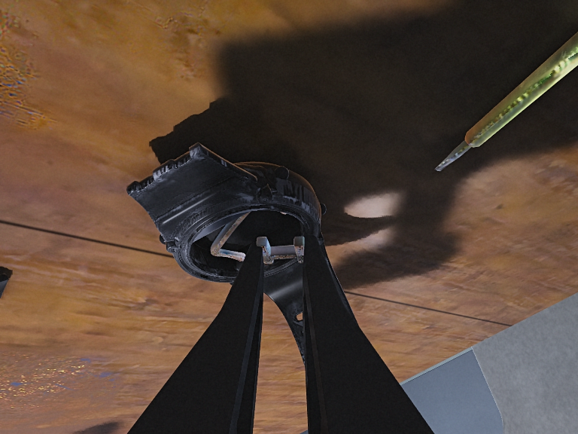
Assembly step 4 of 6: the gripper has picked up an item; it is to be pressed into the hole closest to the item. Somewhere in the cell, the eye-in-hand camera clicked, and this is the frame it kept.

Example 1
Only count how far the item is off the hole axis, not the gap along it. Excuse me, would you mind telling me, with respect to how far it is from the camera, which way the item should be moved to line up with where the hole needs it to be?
Farther from the camera
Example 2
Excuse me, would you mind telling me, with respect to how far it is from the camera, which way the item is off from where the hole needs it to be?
Too near the camera
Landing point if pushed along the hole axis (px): (281, 236)
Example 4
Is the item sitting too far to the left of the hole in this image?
No
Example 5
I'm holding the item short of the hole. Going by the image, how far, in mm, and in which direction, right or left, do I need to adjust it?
10.2 mm, left
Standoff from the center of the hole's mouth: 3.1 mm
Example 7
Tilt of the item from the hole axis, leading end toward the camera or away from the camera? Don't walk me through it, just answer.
Toward
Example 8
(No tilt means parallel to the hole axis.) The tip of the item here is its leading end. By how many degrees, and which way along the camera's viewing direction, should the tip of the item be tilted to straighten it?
4° away from the camera
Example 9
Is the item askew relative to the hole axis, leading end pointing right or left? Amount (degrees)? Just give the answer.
Right, 13°
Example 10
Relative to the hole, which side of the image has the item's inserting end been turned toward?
Right
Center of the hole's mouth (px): (249, 245)
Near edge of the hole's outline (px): (239, 213)
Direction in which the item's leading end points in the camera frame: [0.01, -0.87, 0.49]
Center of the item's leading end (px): (283, 245)
